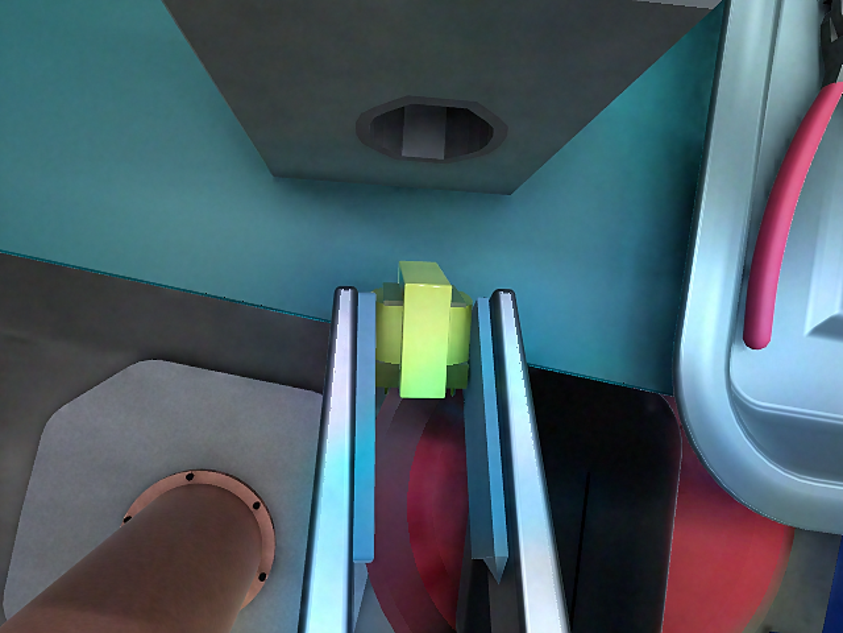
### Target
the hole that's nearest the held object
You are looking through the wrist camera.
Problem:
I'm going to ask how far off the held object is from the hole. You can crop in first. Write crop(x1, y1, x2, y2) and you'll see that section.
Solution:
crop(220, 0, 620, 400)
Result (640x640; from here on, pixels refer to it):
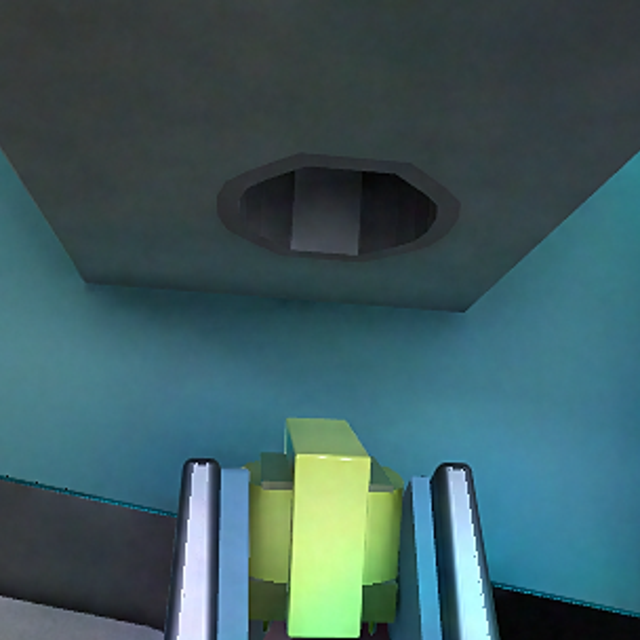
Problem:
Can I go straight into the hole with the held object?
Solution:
No. Tilt the held object's back end 15° toward the viewer, pivoting on its leading end. Shift the held object 0.2 cm toward the viewer. Then push it straight in.
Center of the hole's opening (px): [336, 216]
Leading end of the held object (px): [323, 434]
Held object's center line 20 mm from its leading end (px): [315, 596]
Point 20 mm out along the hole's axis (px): [326, 389]
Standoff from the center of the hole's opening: 2.5 cm
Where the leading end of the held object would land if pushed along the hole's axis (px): [335, 223]
